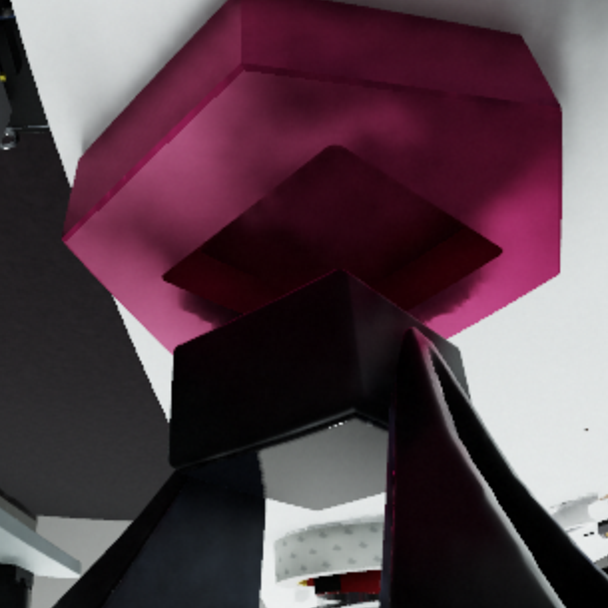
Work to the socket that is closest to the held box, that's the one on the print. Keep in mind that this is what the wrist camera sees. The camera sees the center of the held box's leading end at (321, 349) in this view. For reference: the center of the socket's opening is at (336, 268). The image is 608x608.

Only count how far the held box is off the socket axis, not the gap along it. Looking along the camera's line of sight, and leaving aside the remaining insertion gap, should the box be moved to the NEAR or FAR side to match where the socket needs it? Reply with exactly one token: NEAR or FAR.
NEAR
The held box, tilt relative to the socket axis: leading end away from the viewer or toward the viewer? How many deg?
1° away
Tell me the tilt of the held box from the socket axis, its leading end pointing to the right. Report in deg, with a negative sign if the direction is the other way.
1
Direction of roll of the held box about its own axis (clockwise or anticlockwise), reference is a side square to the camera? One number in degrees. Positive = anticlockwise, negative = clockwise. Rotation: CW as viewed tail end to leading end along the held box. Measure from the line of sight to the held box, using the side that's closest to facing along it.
35
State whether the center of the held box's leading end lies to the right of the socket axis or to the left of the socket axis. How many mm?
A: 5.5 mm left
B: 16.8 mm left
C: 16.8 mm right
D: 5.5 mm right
A
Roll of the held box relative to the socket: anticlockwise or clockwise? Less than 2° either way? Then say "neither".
Clockwise
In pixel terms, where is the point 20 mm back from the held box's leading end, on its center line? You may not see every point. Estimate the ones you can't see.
(328, 427)
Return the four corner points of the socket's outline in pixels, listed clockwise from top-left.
(157, 278), (334, 140), (506, 251), (337, 350)
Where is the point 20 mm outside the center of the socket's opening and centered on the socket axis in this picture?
(347, 350)
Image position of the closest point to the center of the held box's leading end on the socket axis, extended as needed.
(340, 300)
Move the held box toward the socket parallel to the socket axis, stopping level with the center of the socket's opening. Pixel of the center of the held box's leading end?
(318, 319)
